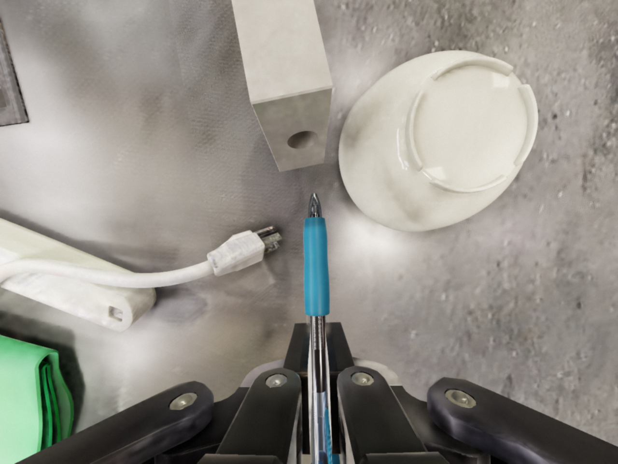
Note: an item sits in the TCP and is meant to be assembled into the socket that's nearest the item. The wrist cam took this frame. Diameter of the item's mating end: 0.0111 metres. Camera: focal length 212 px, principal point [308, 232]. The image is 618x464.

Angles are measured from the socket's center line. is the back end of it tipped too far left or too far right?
left

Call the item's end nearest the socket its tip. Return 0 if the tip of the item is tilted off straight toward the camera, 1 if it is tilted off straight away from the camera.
1

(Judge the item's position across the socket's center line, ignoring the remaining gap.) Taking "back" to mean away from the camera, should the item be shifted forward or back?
forward

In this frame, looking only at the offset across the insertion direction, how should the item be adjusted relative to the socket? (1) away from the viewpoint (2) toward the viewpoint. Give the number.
2

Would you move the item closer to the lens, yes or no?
Yes
